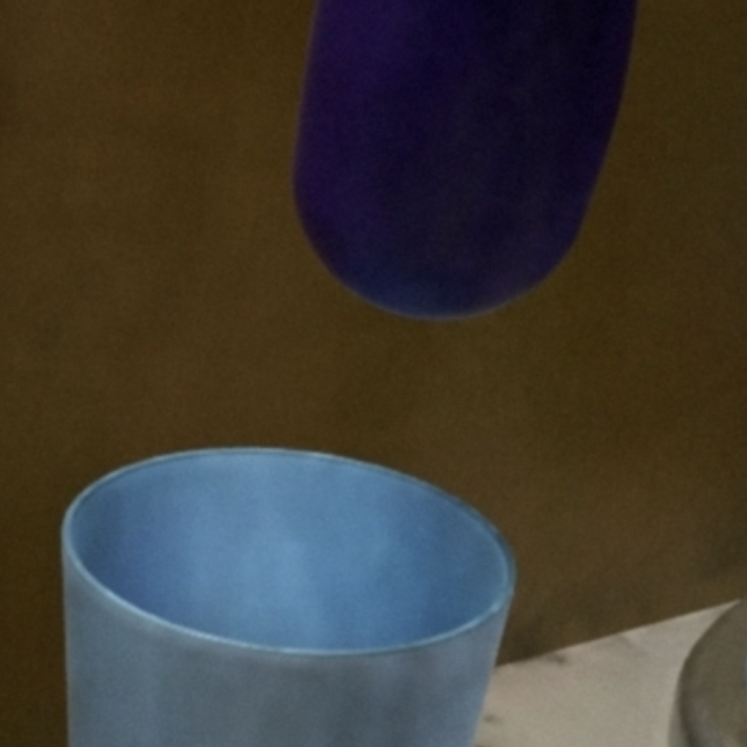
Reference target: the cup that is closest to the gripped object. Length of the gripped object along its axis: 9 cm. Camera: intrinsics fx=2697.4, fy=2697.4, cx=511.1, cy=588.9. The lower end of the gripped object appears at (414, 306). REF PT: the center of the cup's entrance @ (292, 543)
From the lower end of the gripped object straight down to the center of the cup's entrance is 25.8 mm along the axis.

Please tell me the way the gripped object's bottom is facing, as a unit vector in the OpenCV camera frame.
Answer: [-0.19, 0.85, 0.50]
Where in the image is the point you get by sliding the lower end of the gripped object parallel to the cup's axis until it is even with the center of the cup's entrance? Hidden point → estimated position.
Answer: (385, 526)
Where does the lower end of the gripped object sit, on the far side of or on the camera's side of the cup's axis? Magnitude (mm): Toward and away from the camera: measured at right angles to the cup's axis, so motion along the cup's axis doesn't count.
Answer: far side, 7.1 mm
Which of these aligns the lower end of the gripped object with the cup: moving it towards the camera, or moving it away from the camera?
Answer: towards
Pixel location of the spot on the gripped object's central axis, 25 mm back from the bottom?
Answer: (457, 82)
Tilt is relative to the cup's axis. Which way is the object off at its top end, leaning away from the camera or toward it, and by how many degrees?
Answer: Toward the camera, 3°
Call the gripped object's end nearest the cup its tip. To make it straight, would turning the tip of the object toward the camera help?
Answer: Yes
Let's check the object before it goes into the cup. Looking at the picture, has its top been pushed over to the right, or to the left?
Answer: Right
